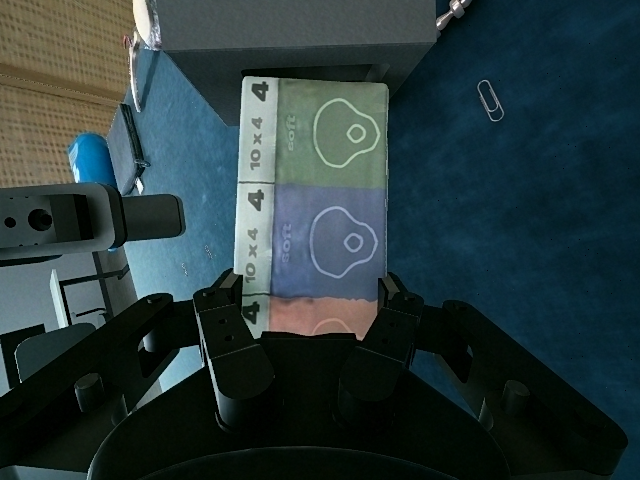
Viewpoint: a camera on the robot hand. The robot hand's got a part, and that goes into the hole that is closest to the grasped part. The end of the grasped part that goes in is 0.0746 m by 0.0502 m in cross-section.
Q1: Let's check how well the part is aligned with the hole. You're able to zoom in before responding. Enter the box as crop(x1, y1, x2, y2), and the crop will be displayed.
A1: crop(140, 0, 510, 370)
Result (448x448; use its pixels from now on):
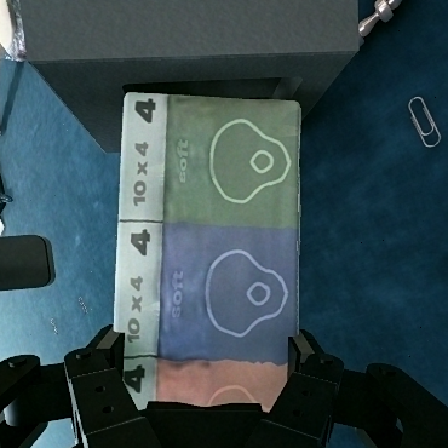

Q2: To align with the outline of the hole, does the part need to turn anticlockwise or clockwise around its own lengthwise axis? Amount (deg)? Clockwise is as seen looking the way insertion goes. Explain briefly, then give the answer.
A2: Across its leading end, its midline runs from (137, 121) to (286, 128)
Matched to the hole, that would run from (136, 119) to (285, 130)
So it's rolled about 3° anticlockwise
Final answer: Clockwise, 3°

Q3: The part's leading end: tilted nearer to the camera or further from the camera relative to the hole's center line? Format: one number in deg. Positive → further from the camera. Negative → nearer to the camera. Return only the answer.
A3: +9

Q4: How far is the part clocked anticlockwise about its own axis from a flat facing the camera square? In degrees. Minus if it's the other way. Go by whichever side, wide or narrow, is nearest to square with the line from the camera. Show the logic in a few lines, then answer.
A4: Across its leading end, its midline runs from (137, 121) to (286, 128)
Square to the camera, that would run from (137, 121) to (286, 128)
So it's rolled about 0°
Final answer: 0

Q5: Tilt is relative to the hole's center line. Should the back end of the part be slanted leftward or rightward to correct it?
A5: It should be slanted rightward.

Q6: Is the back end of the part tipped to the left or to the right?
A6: left

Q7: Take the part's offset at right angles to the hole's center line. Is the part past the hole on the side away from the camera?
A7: No

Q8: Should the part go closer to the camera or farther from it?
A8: Farther

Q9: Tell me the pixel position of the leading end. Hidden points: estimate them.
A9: (212, 125)

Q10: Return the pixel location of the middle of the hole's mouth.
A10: (210, 108)

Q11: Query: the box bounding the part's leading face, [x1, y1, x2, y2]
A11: [124, 88, 300, 151]

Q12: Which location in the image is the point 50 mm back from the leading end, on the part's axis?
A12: (208, 226)

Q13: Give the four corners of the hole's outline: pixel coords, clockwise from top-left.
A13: (120, 83), (304, 76), (273, 126), (140, 132)

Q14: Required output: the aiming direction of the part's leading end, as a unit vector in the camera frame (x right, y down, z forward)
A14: [0.03, -1.00, 0.04]

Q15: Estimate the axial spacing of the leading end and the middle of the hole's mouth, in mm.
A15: 9.7 mm

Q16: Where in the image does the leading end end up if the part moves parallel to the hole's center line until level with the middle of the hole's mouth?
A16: (210, 104)
